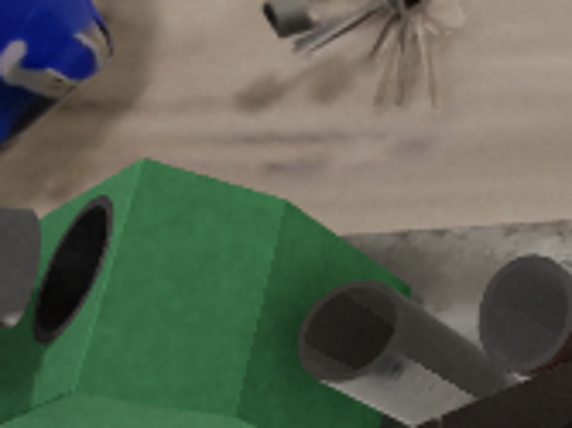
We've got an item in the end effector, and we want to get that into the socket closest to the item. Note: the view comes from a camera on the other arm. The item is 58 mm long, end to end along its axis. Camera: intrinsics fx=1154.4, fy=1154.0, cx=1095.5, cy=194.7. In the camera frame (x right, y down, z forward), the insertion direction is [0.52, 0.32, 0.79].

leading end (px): (20, 267)
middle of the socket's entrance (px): (72, 268)
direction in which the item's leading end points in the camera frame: [0.55, 0.13, 0.82]
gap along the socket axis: 11 mm
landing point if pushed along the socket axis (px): (68, 278)

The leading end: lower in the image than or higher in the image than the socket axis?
lower

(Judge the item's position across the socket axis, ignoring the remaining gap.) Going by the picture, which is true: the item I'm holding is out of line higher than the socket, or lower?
lower

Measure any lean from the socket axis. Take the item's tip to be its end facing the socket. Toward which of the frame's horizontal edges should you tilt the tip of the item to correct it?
Toward the bottom edge

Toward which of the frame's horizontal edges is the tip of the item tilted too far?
Toward the top edge

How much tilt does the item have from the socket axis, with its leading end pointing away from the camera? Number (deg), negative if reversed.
-0.3

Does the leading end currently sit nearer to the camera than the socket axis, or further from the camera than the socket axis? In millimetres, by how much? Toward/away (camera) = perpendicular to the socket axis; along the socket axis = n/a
Unclear from this view: somewhere between 2 mm nearer and 11 mm further. I'd look again from closer, or from another side.
